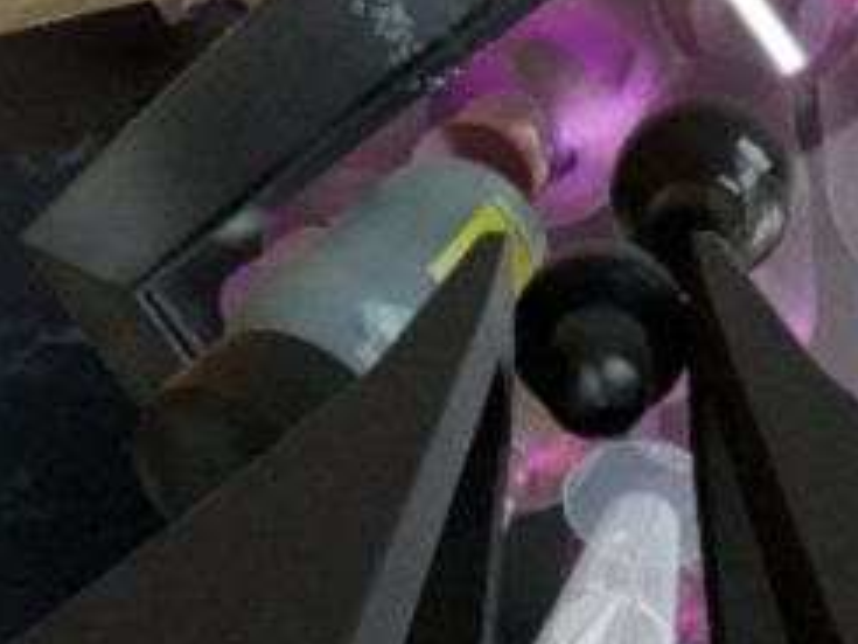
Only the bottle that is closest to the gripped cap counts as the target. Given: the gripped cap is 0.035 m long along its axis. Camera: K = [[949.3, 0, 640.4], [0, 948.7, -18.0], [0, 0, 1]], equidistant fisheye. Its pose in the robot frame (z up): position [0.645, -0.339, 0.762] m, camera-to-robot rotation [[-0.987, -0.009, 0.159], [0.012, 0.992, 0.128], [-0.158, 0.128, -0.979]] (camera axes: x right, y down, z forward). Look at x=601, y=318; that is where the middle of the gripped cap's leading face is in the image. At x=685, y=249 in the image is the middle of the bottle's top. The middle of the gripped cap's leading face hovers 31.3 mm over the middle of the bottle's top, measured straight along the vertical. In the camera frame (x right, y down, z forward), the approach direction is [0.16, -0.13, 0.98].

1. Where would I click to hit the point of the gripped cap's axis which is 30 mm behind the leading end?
x=596, y=386
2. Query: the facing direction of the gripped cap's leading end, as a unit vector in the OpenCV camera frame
[-0.03, 0.12, 0.99]
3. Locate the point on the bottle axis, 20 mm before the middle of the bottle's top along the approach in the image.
x=669, y=304
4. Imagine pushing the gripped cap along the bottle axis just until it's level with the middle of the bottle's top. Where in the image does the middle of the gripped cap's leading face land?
x=639, y=230
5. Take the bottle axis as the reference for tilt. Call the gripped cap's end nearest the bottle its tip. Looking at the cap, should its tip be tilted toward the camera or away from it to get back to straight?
toward
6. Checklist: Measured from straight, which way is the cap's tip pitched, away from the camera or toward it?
The tip is pitched 17° away from the camera.
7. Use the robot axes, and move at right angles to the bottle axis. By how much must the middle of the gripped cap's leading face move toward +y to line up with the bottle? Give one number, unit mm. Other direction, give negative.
3
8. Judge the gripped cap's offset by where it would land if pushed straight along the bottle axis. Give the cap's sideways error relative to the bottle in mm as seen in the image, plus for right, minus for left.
-8 mm
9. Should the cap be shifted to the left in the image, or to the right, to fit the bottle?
It should be shifted to the right.
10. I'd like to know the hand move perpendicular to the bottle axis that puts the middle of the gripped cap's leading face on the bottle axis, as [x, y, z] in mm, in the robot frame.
[-7.5, 3.0, 0.0]
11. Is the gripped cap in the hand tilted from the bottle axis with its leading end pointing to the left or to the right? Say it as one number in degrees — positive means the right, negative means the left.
-6
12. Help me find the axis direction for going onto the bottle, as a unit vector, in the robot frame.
[0.00, 0.00, -1.00]
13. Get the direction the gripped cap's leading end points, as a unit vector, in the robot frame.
[0.18, 0.24, -0.95]
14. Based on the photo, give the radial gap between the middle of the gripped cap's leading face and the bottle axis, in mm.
8 mm
